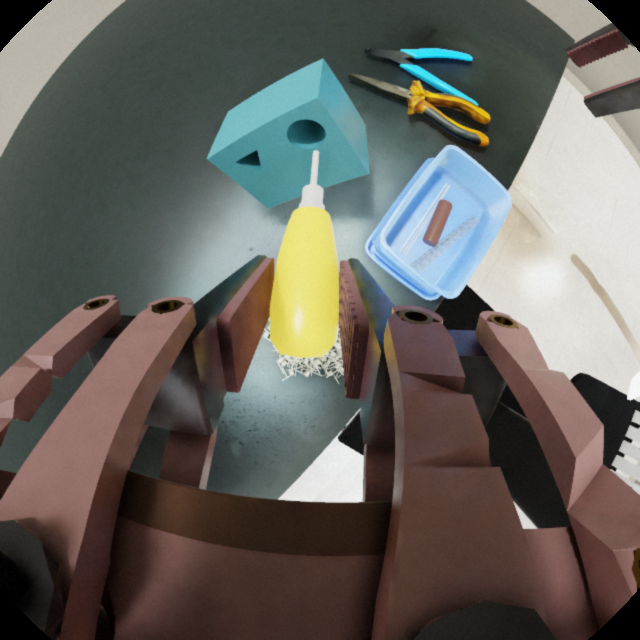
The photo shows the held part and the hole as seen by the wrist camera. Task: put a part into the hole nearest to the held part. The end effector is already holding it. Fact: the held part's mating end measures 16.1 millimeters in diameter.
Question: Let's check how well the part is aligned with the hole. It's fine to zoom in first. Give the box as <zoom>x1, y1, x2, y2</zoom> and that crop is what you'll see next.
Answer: <zoom>230, 60, 430, 260</zoom>
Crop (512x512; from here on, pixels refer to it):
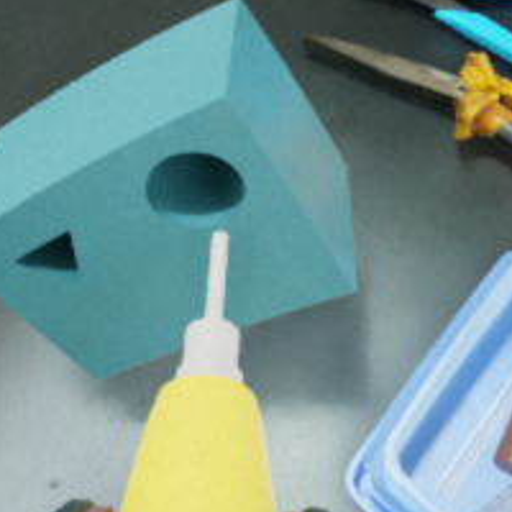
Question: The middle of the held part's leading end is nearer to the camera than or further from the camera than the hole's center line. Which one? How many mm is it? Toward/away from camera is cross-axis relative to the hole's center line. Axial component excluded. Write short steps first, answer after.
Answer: Leading end at (220, 236), hole at (195, 191)
Gap along the axis ≈ 17.6 mm
Pushed straight in, it lands at (225, 184)
Its miss has a component of 10.2 px nearer to the camera
Scale that way ≈ 3.69 px/mm
Offset = 10.2 / 3.69 = 2.8 mm
Answer: 2.8 mm nearer
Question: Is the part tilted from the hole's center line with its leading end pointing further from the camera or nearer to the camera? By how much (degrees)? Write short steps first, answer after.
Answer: Leading end at (220, 236)
50 mm back along its center line: (202, 465)
If it were straight, that would be at (200, 450)
The difference has a component of 16.4 px further from the camera
At about 3.46 px/mm, that's 16.4 / 3.46 = 4.7 mm
Its rear end leans asin(4.7 / 50) = 5° that way, so its leading end points nearer to the camera
Answer: 5° nearer
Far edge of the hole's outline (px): (191, 227)
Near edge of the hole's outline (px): (199, 152)
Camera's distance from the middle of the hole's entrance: 16.1 cm
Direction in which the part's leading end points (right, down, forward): [0.05, -0.98, 0.19]
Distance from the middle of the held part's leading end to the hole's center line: 6.6 mm
